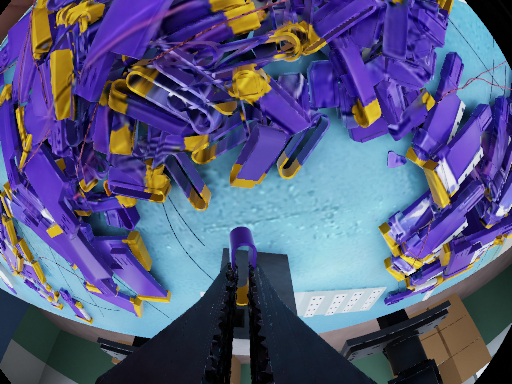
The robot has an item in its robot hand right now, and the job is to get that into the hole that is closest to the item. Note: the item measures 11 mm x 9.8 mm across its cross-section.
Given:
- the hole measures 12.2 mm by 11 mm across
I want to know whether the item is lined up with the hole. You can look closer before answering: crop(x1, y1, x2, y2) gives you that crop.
crop(170, 210, 310, 350)
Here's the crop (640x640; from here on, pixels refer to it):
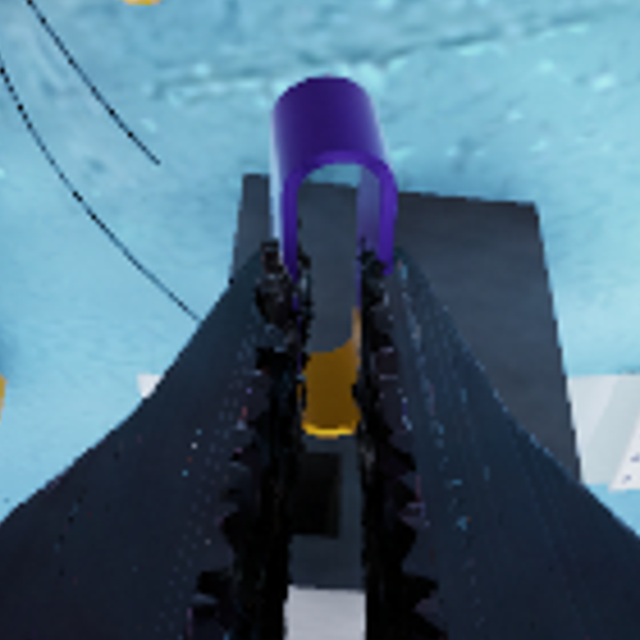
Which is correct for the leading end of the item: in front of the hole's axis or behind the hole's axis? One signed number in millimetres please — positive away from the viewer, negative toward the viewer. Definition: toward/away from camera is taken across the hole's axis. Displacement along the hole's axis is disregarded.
+3
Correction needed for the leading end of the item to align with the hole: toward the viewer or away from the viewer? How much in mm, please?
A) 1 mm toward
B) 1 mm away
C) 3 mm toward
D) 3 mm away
C
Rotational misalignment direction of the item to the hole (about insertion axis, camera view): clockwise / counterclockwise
counterclockwise
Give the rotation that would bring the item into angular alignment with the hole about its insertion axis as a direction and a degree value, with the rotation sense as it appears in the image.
clockwise 9.0 deg
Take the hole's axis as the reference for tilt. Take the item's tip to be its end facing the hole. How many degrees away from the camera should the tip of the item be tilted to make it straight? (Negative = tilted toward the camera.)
3.0°
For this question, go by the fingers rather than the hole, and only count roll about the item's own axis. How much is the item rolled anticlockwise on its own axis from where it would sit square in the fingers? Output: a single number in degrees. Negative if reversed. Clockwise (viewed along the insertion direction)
+9.1
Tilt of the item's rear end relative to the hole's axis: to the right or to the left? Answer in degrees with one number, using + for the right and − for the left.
-7.4
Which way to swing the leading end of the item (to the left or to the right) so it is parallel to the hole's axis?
Left
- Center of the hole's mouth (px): (296, 491)
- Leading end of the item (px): (328, 397)
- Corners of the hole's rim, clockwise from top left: (254, 445), (341, 454), (340, 538), (247, 529)
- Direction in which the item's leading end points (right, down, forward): [-0.05, 0.90, 0.43]
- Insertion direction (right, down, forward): [-0.17, 0.86, 0.48]
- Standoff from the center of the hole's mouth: 19 mm
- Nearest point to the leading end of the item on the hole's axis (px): (312, 416)
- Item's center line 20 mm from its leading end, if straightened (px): (353, 287)
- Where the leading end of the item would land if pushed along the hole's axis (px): (310, 473)
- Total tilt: 8.0°
